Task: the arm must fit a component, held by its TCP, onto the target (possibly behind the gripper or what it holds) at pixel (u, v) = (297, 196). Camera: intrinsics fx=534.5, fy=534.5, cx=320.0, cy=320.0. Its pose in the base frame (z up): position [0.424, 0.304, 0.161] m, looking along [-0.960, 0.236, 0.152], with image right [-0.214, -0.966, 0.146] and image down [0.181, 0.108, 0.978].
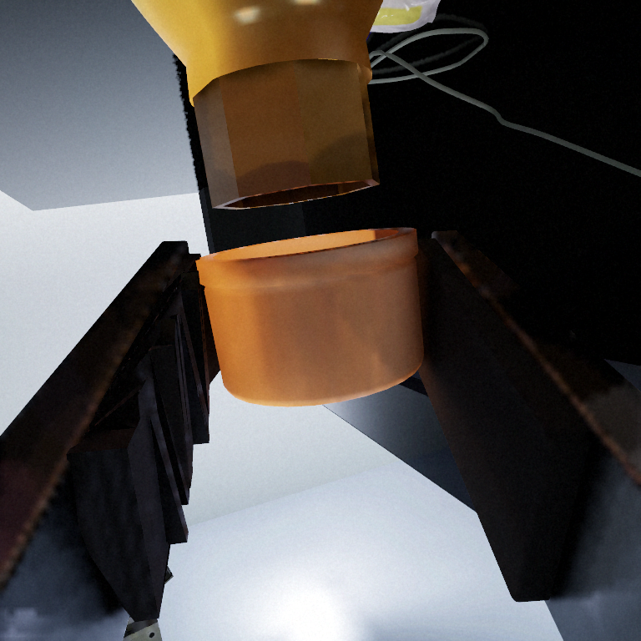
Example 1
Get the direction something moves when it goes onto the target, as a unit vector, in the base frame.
[0.00, 0.00, -1.00]

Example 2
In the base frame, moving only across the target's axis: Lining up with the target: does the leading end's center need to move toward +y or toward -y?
+y

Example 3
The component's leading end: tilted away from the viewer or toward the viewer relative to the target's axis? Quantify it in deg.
toward, 4°

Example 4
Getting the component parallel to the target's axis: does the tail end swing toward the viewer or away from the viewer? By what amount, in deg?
toward, 4°

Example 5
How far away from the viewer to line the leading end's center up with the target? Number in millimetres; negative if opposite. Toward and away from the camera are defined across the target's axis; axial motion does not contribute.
6

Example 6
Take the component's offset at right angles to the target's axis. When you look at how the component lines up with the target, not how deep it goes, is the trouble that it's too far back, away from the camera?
No

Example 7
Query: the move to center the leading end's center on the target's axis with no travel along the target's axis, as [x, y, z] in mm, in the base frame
[-5.7, 1.6, 0.0]
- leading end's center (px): x=305, y=243
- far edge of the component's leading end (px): x=304, y=236
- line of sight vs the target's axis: 85°
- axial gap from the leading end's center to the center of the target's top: 7 mm
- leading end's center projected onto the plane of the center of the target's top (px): x=298, y=193
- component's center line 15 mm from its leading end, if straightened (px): x=321, y=346
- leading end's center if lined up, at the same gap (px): x=304, y=243
